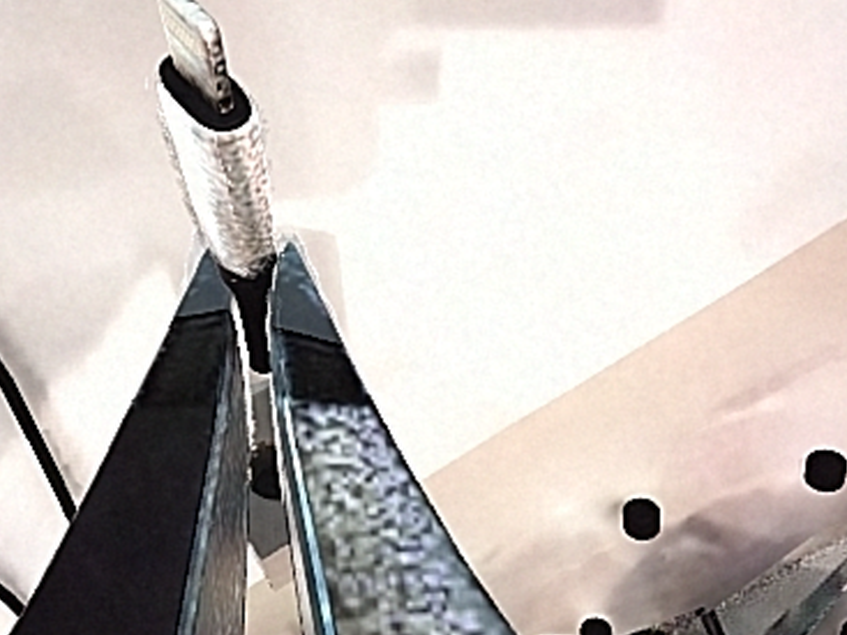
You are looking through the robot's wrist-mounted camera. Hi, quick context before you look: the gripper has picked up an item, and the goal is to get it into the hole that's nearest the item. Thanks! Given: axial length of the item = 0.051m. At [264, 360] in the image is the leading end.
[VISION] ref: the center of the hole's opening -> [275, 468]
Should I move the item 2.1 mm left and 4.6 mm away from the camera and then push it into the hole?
Not yet. That move goes the wrong way. Shift the item 2.1 mm left and 4.6 mm towards the camera. Then push it straight in.
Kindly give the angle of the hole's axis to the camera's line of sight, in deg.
21°
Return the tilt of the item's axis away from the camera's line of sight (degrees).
29°
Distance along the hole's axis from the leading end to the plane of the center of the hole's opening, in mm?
27.9 mm
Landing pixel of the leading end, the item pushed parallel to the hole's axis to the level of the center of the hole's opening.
[281, 440]
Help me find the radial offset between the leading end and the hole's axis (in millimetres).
5.1 mm
